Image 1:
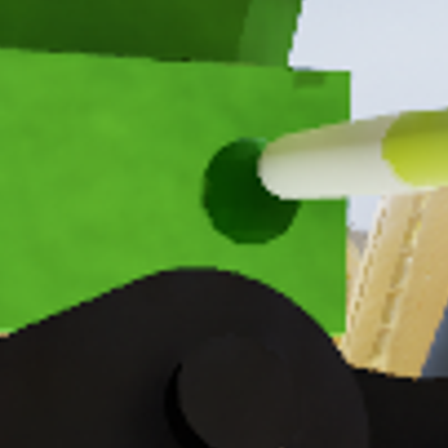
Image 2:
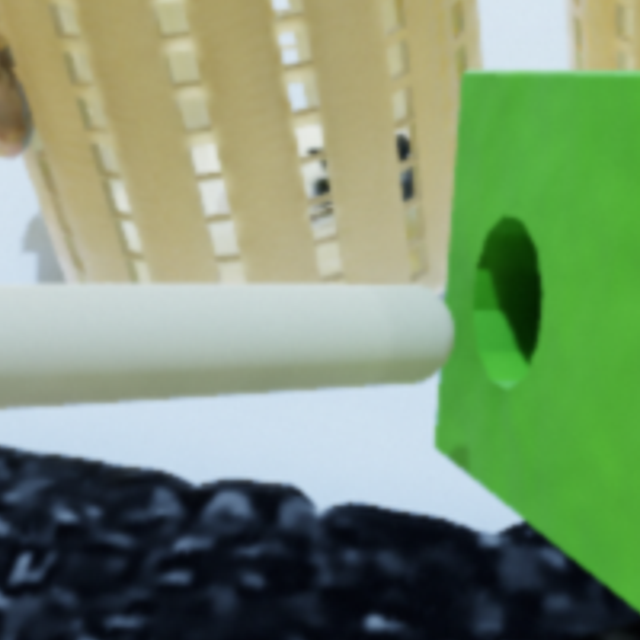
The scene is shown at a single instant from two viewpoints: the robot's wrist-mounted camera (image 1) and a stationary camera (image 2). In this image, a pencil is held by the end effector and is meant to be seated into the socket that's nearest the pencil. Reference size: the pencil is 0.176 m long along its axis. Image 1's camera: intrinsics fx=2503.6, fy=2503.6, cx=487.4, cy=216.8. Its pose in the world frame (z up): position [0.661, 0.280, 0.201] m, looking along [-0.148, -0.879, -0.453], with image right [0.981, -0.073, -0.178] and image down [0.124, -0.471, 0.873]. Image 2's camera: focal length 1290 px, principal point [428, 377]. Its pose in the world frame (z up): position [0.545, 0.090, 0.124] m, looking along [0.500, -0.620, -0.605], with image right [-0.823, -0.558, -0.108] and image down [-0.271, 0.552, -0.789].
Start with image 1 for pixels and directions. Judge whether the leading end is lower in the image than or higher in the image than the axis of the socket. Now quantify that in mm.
Higher, 2.6 mm
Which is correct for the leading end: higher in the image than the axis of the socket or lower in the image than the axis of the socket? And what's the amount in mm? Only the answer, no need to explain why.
Higher, 2.6 mm
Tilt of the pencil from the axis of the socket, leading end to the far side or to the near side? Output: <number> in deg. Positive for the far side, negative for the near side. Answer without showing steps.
12.8
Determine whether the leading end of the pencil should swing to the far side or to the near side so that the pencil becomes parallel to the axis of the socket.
Near side
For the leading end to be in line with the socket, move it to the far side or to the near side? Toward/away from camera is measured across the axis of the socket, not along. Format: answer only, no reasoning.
Near side
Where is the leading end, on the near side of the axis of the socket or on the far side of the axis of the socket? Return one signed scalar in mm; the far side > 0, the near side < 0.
2.7
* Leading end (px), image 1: [287, 167]
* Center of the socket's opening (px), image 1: [251, 191]
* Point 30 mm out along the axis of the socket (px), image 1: [363, 186]
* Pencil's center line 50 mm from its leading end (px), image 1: [389, 154]
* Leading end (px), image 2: [435, 333]
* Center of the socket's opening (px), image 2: [505, 302]
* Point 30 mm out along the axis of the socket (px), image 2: [90, 295]
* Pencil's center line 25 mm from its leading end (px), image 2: [113, 343]
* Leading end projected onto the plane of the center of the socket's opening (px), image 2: [490, 333]
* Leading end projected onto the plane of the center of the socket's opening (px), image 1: [271, 168]
